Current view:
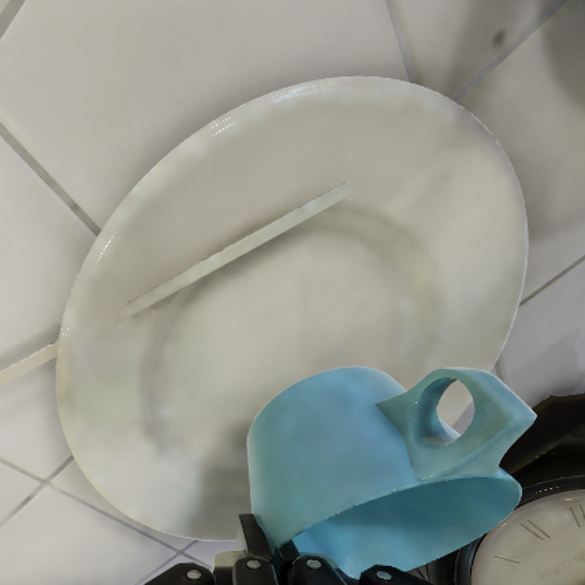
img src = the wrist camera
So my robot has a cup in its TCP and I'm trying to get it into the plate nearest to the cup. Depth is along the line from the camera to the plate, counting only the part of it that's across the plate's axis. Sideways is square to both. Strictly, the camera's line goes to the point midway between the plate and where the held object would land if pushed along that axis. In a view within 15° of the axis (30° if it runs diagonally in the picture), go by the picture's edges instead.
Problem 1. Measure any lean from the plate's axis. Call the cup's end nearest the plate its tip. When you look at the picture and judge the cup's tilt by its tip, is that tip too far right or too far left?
The tip is too far right.
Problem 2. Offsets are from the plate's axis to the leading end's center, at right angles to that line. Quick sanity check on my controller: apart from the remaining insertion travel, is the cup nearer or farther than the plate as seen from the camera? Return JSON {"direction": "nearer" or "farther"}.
{"direction": "farther"}
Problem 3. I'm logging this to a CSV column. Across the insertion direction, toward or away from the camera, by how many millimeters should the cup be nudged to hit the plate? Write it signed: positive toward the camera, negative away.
13.9
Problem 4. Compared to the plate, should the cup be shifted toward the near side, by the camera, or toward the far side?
Toward the near side, 13.9 mm.
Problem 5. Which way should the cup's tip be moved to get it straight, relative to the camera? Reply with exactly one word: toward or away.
away
